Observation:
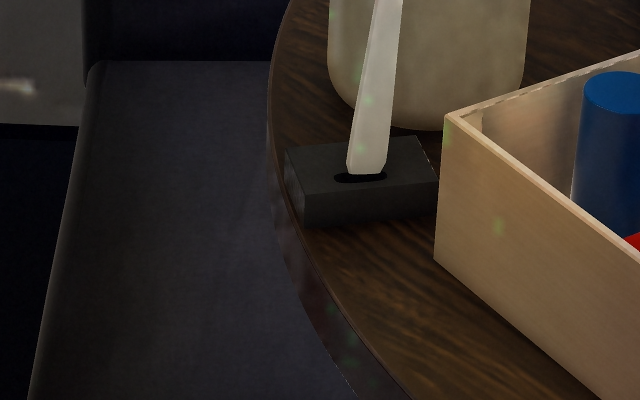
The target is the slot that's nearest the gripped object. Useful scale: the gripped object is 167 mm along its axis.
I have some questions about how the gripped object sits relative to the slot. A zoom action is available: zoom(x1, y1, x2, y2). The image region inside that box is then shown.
zoom(290, 50, 460, 220)
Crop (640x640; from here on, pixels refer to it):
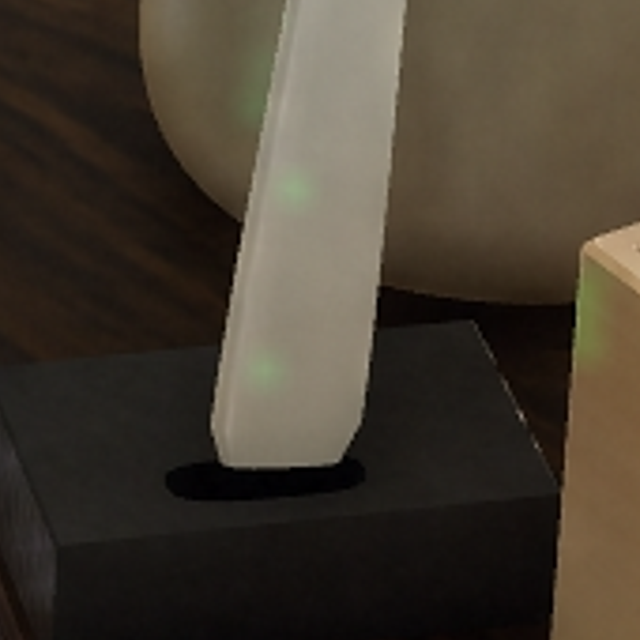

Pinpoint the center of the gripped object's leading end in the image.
(281, 460)

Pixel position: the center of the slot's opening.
(265, 477)

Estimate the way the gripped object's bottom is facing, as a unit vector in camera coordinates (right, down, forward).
[-0.10, 0.82, 0.57]

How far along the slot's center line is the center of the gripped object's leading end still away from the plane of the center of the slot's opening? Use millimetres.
4 mm

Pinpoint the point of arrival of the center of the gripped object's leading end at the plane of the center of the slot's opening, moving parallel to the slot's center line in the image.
(279, 490)

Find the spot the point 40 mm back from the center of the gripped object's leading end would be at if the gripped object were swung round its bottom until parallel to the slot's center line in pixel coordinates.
(300, 102)

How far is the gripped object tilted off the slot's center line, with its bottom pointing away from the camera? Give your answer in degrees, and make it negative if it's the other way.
1

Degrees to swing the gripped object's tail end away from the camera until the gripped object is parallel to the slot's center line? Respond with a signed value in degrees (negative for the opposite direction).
1

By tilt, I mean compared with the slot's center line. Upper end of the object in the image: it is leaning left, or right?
right
